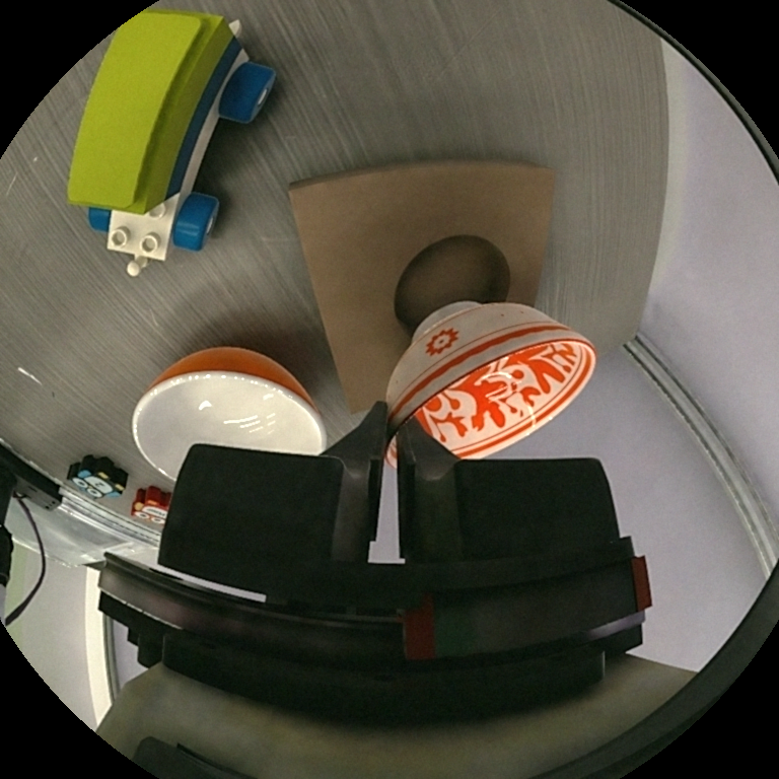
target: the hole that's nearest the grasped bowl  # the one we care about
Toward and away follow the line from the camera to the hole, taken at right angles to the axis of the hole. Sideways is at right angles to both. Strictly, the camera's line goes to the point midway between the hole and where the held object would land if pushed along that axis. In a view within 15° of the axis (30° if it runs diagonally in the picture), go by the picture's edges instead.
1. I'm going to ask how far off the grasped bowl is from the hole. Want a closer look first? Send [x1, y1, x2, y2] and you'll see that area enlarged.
[360, 190, 640, 470]
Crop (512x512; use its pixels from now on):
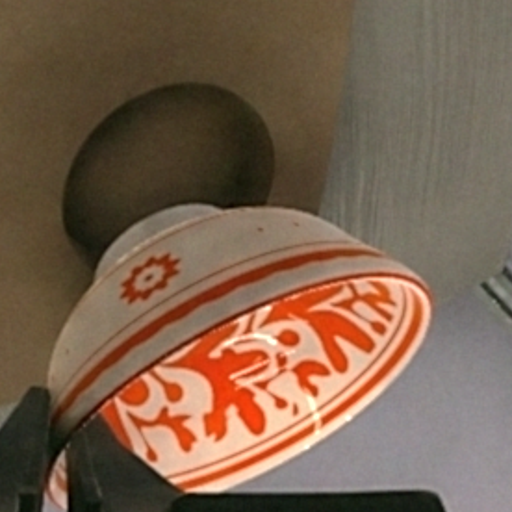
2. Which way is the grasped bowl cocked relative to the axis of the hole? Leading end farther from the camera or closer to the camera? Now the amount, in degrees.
Closer, 8°
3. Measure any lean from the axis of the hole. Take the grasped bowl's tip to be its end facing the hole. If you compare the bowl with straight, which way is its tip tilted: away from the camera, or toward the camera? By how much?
Toward the camera, 8 degrees
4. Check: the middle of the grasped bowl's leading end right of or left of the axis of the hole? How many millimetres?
Left, 15.5 mm
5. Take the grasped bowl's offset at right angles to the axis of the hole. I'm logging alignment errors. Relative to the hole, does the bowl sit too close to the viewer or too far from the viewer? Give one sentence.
It sits too far from the viewer.
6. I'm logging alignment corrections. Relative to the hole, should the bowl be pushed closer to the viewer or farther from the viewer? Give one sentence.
It should be pushed closer to the viewer.
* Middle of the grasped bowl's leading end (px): (167, 264)
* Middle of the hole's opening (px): (175, 193)
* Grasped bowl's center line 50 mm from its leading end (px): (238, 394)
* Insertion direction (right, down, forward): [-0.26, -0.70, 0.66]
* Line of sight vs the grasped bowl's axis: 54°
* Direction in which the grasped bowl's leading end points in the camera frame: [-0.29, -0.80, 0.52]
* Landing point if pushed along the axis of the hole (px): (160, 252)
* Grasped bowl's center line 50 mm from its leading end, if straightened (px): (242, 377)
